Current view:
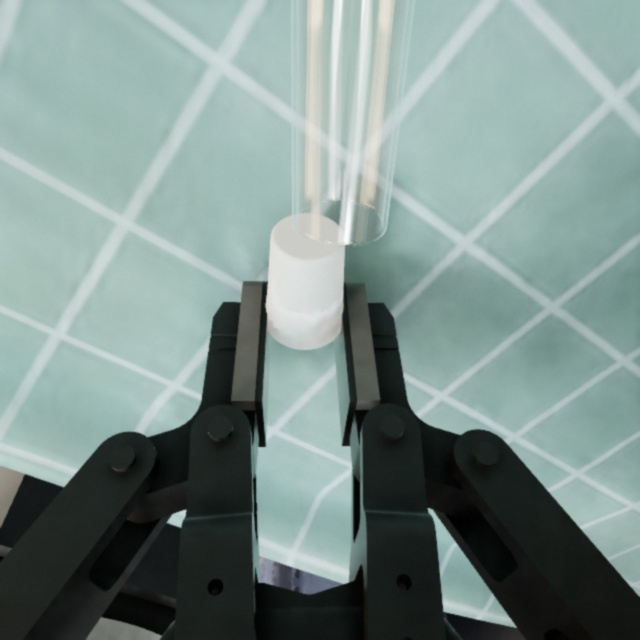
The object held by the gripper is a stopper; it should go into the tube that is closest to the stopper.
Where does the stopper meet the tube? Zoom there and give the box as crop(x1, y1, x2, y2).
crop(210, 170, 430, 390)
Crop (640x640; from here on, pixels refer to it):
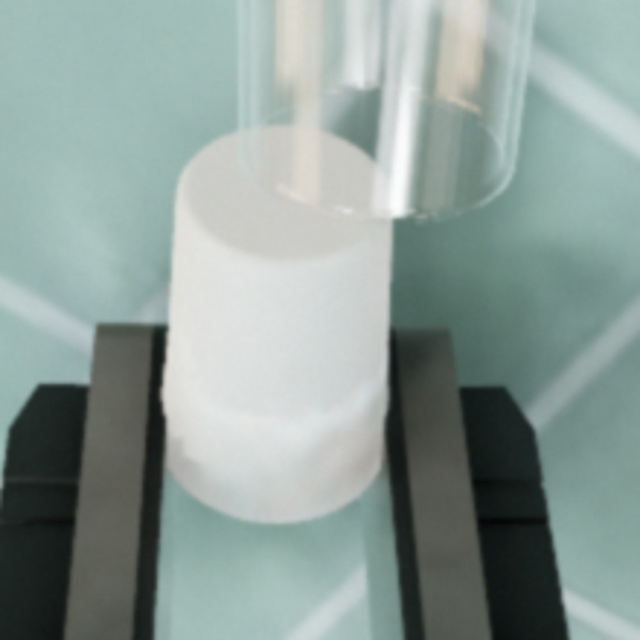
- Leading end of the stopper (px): (285, 190)
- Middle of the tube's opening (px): (376, 154)
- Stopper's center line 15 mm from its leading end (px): (278, 331)
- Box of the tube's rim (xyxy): [250, 96, 502, 220]
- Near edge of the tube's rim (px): (377, 220)
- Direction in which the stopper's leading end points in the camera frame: [0.05, -0.64, -0.77]
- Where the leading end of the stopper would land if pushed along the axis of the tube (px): (286, 152)
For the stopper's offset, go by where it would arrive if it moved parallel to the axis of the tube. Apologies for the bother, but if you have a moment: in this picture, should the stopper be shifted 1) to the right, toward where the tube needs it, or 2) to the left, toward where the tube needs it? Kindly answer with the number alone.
1
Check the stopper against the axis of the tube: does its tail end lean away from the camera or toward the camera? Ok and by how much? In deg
Away, 11°
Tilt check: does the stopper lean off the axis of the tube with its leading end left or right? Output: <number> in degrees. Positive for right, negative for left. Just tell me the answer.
+2
